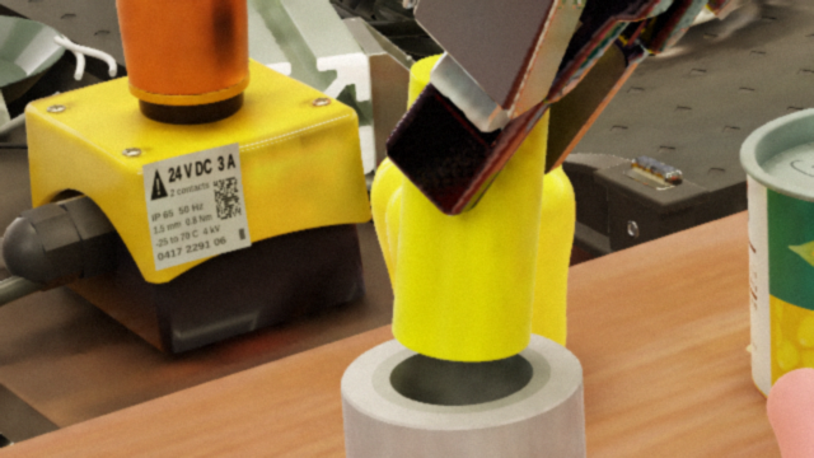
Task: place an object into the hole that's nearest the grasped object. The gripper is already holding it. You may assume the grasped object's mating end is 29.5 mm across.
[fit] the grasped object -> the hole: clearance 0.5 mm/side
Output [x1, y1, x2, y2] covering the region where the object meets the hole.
[250, 138, 570, 458]
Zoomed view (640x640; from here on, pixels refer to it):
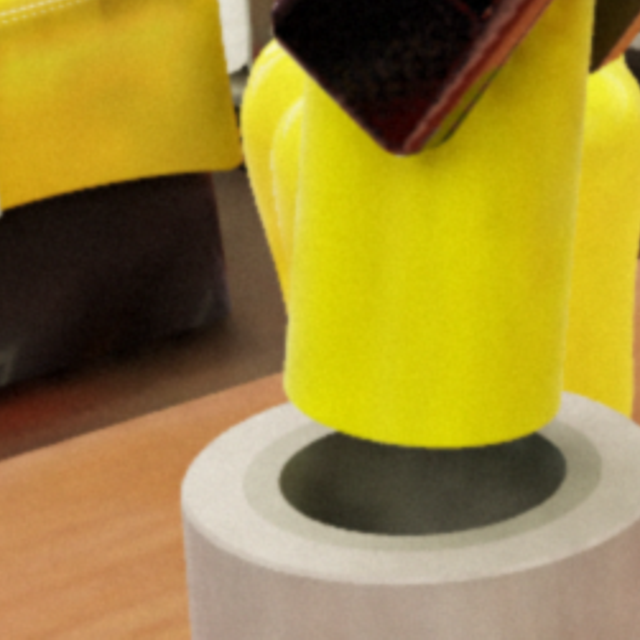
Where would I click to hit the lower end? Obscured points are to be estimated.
(422,396)
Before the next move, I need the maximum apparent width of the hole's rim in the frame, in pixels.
289 px
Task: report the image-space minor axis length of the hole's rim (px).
120 px
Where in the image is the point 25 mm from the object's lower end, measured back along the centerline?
(438,174)
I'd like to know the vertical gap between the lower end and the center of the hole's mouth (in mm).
7.6 mm
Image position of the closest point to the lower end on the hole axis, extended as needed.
(418,408)
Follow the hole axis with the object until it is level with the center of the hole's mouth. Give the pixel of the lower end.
(425,461)
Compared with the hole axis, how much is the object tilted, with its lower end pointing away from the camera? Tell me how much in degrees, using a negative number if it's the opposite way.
-2
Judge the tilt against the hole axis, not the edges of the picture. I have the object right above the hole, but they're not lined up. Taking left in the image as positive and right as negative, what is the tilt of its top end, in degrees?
-7°
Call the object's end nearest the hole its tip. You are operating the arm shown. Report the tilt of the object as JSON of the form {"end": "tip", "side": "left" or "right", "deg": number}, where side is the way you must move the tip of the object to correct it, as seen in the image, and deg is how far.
{"end": "tip", "side": "right", "deg": 7}
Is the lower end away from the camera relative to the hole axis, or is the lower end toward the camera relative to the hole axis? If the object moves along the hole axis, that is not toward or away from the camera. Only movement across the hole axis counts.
away
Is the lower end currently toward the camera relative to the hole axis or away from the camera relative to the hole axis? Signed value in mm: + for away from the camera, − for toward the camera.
3.2
